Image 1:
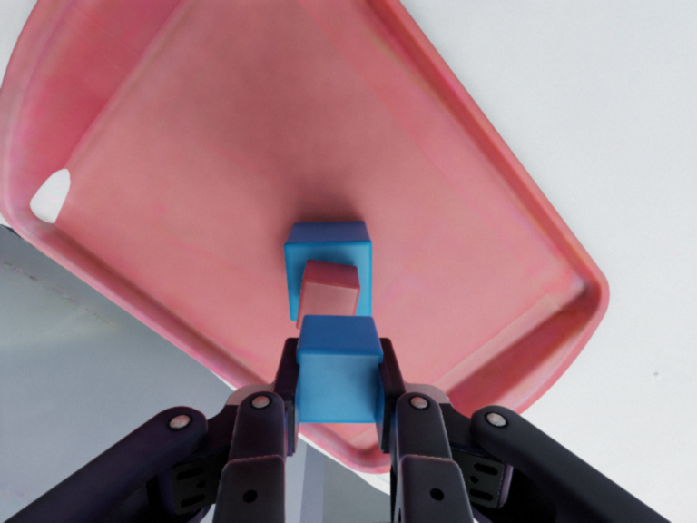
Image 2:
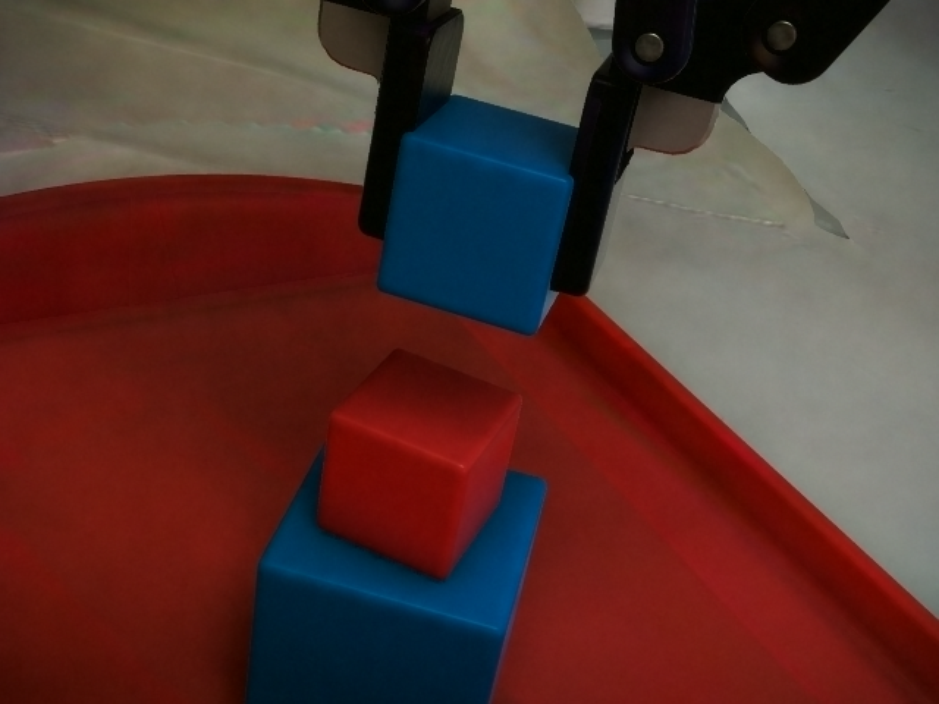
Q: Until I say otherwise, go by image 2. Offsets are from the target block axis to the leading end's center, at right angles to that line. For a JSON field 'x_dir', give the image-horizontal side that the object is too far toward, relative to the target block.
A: right

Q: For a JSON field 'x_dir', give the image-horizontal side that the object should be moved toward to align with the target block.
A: left

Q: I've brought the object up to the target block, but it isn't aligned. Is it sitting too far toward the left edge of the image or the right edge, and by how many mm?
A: The right edge, 4 mm

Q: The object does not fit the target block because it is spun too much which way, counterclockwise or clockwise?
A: counterclockwise

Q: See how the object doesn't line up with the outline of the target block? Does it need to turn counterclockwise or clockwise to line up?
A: clockwise

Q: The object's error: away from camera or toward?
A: Toward the camera.

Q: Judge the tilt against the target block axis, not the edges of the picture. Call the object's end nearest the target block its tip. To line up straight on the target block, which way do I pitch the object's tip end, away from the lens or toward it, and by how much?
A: Away from the lens, 5°
